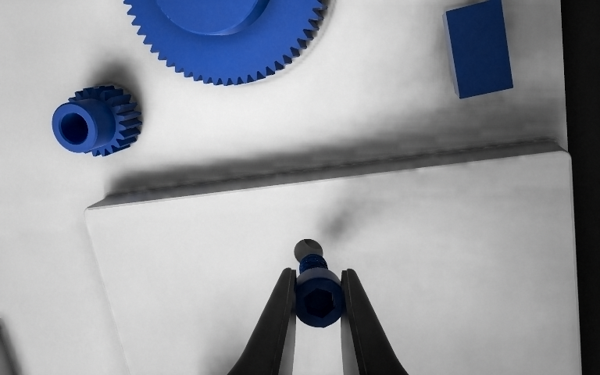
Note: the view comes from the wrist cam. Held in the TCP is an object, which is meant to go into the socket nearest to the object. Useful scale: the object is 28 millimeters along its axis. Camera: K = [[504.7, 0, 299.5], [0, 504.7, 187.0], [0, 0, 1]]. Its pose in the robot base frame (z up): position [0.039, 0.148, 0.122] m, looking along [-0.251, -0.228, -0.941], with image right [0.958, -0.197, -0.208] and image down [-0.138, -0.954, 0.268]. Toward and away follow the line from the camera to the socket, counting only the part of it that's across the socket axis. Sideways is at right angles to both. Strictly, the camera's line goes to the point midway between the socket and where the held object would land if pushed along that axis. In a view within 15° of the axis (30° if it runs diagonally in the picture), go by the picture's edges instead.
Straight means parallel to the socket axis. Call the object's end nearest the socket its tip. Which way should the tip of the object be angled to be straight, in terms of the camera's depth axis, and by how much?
Toward the camera, 12°

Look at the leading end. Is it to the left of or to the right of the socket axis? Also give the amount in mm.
Right, 3.0 mm

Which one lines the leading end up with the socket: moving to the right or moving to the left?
Left

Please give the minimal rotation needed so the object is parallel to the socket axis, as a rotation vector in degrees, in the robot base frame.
[4, -15, 0]

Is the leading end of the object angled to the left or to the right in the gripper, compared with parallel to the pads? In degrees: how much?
Left, 4 degrees

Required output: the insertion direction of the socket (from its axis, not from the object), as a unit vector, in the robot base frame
[0.00, 0.00, -1.00]

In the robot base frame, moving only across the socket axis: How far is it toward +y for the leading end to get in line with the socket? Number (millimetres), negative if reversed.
1.2

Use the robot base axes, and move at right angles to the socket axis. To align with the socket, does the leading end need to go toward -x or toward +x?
-x

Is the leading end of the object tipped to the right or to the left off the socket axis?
Left
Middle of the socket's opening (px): [308, 252]
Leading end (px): [313, 266]
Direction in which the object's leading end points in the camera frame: [-0.03, -0.15, 0.99]
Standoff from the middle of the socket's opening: 8.4 mm
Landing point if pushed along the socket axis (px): [318, 255]
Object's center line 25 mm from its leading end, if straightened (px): [294, 309]
